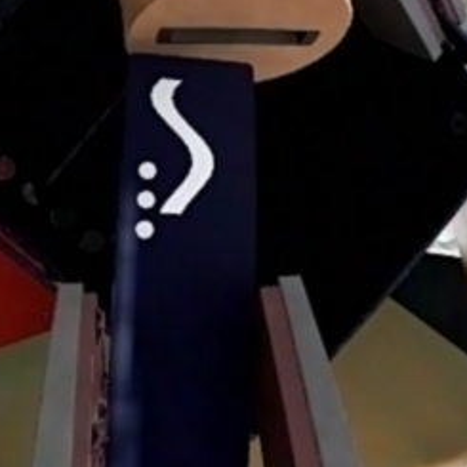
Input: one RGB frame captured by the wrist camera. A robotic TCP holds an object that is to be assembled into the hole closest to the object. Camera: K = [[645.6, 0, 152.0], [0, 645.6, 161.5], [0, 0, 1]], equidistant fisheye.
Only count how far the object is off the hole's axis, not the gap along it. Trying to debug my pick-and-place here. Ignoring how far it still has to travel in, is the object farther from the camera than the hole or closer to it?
Closer

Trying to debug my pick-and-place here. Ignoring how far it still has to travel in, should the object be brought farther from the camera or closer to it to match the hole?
Farther

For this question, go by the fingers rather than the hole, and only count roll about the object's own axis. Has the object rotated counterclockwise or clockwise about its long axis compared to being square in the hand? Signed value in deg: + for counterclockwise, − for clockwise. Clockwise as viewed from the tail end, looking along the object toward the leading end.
-5

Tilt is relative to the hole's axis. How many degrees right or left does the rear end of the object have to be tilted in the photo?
7° right.
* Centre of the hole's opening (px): [240, 36]
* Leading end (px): [191, 58]
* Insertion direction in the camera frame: [-0.09, -0.94, 0.33]
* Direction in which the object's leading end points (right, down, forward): [0.04, -0.95, 0.31]
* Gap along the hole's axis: 5.0 mm
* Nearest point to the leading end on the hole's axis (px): [244, 59]
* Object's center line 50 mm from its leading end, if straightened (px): [224, 341]
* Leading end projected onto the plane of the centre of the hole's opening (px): [188, 34]
